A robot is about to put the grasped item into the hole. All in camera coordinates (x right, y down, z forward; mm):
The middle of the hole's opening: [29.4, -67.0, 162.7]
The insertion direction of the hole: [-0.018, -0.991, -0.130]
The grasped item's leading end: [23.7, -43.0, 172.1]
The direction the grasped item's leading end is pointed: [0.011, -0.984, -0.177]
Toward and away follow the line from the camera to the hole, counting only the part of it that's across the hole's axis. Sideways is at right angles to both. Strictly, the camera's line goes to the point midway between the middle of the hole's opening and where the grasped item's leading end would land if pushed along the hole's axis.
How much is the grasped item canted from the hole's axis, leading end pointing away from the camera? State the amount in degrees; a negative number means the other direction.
-2
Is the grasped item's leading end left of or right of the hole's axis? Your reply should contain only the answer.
left
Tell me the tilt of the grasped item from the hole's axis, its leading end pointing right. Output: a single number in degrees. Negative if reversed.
+2
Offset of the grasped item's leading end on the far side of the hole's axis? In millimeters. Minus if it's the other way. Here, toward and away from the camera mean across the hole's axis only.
+5.2
